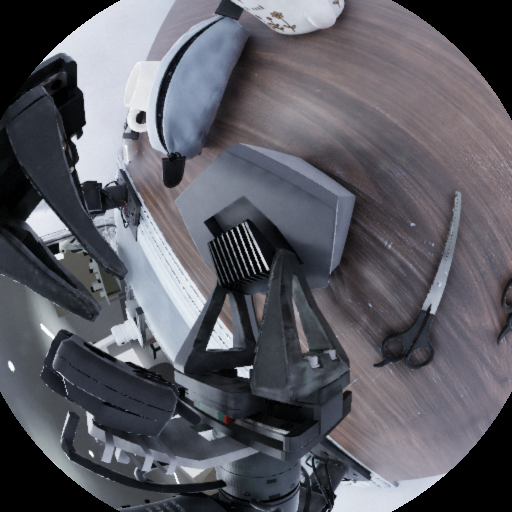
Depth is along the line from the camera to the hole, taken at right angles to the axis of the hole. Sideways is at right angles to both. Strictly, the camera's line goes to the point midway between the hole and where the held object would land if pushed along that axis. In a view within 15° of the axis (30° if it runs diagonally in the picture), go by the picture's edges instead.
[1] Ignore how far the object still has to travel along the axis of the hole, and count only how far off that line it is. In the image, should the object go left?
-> Yes
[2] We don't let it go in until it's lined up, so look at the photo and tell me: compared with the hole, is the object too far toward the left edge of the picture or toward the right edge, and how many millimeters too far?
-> Toward the right edge, 8 mm
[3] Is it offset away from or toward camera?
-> Away
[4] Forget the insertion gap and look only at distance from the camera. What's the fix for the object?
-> Move it toward the camera.
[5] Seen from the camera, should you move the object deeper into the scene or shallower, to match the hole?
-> Shallower
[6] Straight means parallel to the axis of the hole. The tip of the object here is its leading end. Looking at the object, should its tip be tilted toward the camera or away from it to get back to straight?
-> toward
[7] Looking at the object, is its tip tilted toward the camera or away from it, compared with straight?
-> away
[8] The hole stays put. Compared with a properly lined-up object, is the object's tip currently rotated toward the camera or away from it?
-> The tip is rotated 6° away from the camera.
